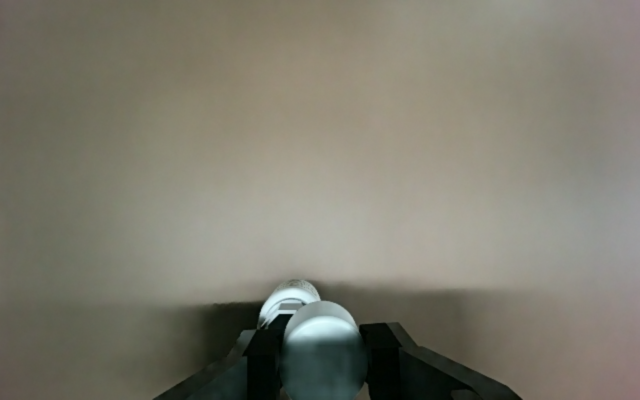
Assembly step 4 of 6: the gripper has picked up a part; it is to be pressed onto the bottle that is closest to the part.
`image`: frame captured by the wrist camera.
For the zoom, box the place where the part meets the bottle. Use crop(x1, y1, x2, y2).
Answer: crop(230, 180, 450, 400)
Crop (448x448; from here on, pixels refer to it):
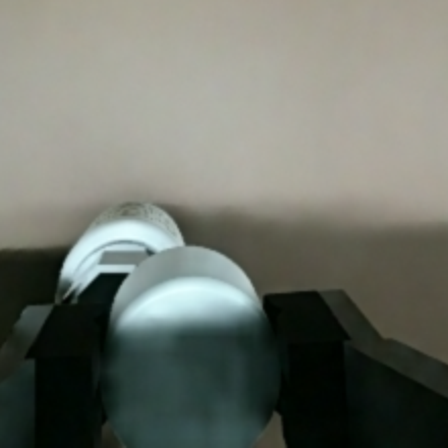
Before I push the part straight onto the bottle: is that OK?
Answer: No. Swing the part's tail end 9 degrees closer to the camera, pivoting on its leading end. Shift the part 13.4 mm left and 1.6 mm farther from the camera. Then push it straight on.
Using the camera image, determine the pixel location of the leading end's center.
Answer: (186, 324)
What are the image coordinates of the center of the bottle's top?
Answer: (117, 327)
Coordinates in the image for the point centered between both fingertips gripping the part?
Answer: (187, 332)
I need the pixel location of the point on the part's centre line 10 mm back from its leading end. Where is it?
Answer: (190, 359)
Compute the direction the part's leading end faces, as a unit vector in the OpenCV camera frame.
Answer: [-0.06, 0.09, 0.99]
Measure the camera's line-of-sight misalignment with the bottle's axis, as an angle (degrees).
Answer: 22 degrees
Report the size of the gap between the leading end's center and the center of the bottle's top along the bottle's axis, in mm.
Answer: 2.9 mm
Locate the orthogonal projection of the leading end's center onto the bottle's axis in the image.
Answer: (116, 334)
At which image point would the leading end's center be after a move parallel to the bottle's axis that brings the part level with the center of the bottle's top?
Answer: (185, 318)
